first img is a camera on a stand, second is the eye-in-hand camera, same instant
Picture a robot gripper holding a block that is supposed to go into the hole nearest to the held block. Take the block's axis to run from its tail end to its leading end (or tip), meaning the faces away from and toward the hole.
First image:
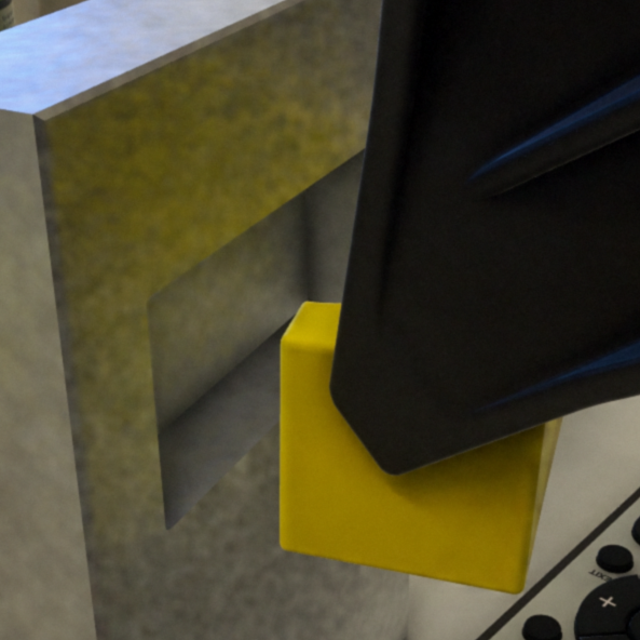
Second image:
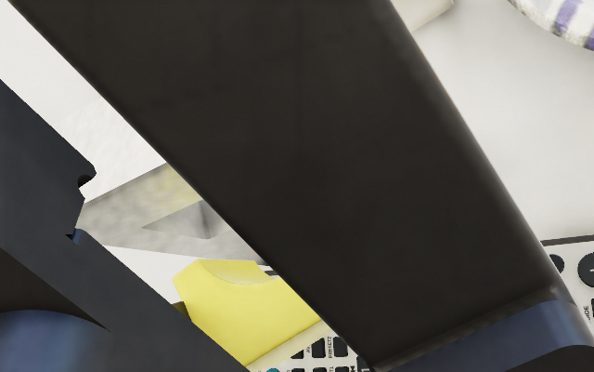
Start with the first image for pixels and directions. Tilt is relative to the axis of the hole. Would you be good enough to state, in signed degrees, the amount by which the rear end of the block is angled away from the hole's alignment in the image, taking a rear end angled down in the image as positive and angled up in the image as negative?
-3°

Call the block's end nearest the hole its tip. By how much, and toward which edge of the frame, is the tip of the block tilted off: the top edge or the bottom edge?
3° toward the bottom edge

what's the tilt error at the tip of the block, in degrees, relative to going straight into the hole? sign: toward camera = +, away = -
+11°

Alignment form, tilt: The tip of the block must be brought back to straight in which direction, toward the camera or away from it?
The tip must be brought back 11° away from the camera.

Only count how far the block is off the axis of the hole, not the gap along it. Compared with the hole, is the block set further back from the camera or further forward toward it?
Further back

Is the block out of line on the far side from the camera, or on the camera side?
On the far side from the camera, 2 mm.
